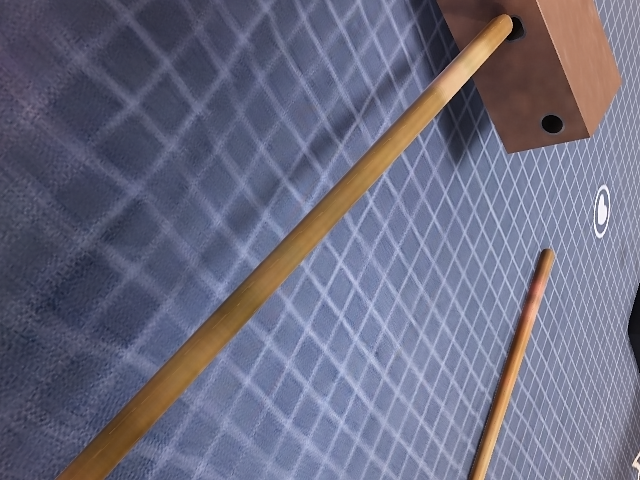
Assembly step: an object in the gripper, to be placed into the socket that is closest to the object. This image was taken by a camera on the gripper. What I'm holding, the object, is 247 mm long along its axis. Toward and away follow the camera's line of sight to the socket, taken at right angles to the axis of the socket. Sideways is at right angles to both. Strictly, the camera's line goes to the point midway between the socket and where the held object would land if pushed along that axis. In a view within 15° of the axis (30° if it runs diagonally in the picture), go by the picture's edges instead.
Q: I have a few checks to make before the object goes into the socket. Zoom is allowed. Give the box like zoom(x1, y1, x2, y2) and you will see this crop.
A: zoom(460, 0, 560, 100)
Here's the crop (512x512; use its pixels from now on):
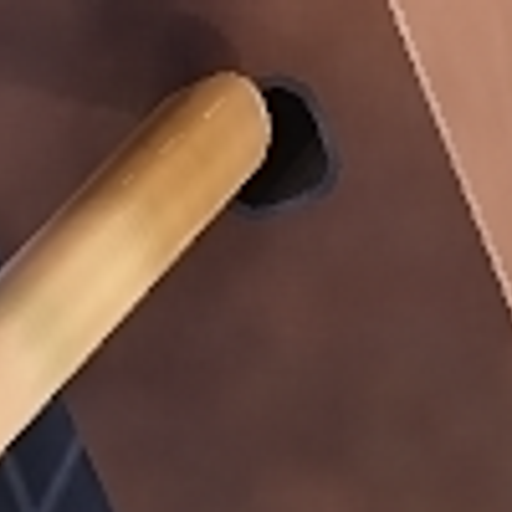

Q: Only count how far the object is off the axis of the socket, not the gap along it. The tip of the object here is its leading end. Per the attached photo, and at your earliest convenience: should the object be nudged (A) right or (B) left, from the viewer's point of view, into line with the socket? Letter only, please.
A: A

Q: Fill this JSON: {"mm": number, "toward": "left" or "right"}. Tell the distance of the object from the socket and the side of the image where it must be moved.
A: {"mm": 3.5, "toward": "right"}

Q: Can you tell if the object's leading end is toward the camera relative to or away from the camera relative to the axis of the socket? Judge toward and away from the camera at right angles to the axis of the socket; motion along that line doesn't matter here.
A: Toward

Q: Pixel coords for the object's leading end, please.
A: (230, 112)

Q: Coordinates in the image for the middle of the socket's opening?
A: (265, 148)

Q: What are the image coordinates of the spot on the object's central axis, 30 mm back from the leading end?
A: (44, 312)

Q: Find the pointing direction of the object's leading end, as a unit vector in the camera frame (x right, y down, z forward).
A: [0.56, -0.62, 0.55]

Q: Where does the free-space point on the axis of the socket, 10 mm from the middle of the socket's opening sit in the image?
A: (211, 211)

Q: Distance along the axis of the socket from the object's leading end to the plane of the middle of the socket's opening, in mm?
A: 4.6 mm

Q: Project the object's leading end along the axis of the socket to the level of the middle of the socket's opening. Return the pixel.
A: (255, 84)
